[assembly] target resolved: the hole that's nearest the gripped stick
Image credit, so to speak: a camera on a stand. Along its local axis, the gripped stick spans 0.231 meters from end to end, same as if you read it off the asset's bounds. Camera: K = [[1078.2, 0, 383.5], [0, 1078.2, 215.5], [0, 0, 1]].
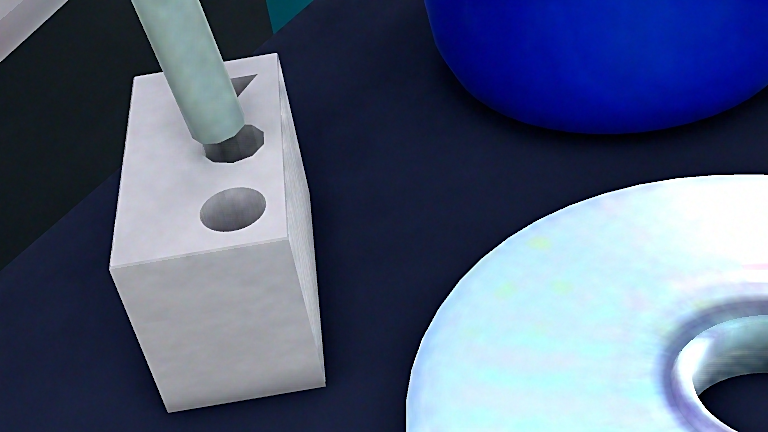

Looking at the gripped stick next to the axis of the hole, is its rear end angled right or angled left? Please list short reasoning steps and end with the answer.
Leading end at (218, 126)
20 mm back along its center line: (188, 54)
If it were straight, that would be at (197, 52)
The difference has a component of 9.5 px left
At about 4.65 px/mm, that's 9.5 / 4.65 = 2.0 mm
Its rear end leans asin(2.0 / 20) = 6° that way, so its leading end points right
So: left
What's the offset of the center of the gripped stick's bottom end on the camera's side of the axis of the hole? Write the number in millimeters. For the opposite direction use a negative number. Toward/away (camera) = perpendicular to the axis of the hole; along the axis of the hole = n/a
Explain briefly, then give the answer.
Leading end at (218, 126), hole at (232, 143)
Gap along the axis ≈ 6.7 mm
Pushed straight in, it lands at (225, 149)
Its miss has a component of 4.2 px towards the camera
Scale that way ≈ 2.49 px/mm
Offset = 4.2 / 2.49 = 1.7 mm
So: 1.7
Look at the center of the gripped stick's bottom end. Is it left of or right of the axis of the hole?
left
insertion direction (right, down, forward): [0.13, 0.75, 0.65]
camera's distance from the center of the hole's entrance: 25.6 cm
